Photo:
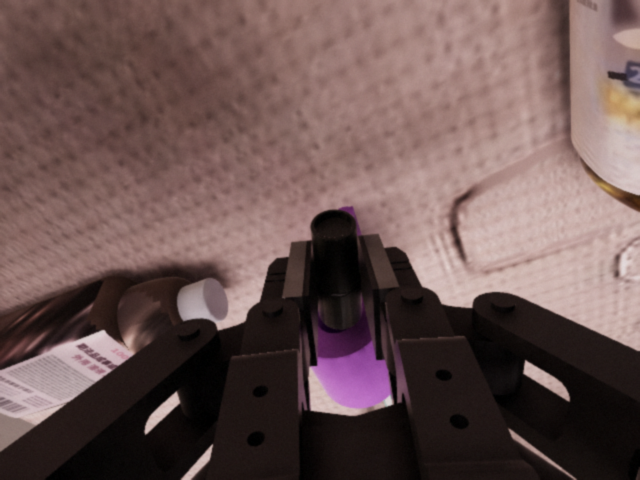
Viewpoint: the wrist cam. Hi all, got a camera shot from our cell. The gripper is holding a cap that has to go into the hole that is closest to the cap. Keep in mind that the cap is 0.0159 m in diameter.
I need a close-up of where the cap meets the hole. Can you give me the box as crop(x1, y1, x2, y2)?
crop(220, 200, 420, 400)
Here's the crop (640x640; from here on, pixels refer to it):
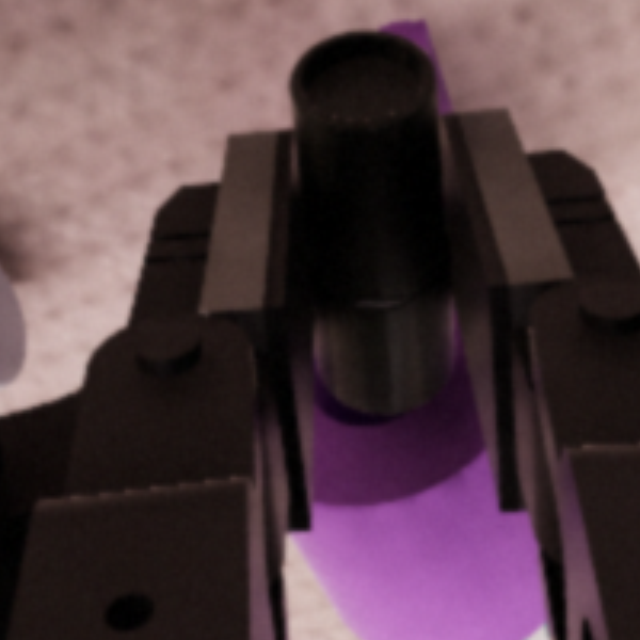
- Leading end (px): x=385, y=356
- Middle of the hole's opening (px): x=373, y=366
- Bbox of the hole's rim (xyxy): [307, 310, 441, 426]
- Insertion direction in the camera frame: [0.29, 0.70, 0.66]
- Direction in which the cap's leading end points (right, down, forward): [0.08, 0.71, 0.70]
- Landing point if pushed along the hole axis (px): x=397, y=383
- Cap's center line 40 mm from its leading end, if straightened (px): x=278, y=110

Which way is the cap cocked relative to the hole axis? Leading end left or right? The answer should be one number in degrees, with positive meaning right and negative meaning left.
-11

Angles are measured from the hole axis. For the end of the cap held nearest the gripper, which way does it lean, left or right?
right

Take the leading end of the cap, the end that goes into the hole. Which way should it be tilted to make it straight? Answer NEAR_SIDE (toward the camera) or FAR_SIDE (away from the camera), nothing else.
NEAR_SIDE

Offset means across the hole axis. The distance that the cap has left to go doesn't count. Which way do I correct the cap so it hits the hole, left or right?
left

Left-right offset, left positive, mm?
-2 mm

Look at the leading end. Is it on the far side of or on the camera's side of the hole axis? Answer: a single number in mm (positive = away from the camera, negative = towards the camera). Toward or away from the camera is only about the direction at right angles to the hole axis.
-4

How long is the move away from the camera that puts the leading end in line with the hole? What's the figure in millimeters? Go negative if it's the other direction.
4
